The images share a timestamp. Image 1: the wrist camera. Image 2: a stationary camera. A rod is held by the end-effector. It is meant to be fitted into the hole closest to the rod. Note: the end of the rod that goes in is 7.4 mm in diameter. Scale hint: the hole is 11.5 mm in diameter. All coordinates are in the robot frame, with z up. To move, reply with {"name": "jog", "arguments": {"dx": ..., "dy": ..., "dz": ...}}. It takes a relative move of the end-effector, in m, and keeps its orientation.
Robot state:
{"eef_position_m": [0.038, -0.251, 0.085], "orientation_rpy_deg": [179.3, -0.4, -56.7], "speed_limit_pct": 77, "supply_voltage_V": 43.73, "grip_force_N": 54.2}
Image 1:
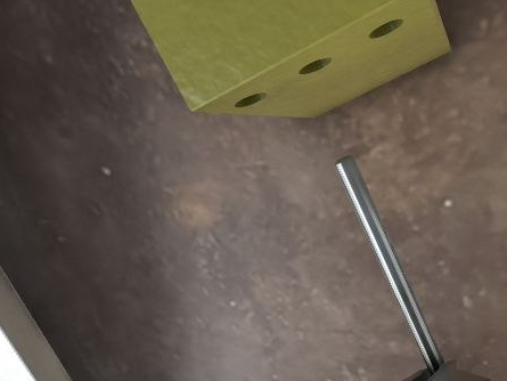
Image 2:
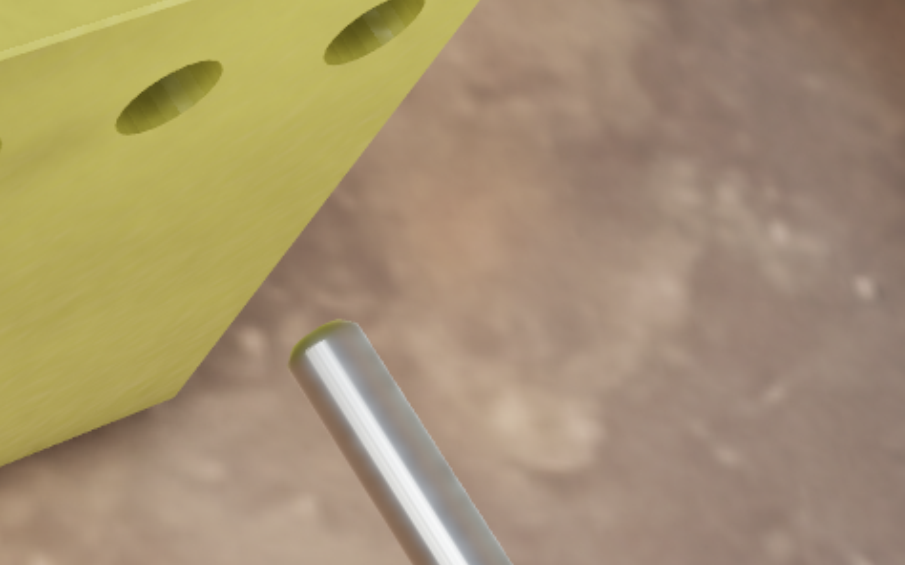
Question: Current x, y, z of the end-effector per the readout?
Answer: [0.038, -0.251, 0.085]
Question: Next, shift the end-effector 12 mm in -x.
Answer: {"name": "jog", "arguments": {"dx": -0.012, "dy": 0.000, "dz": 0.000}}
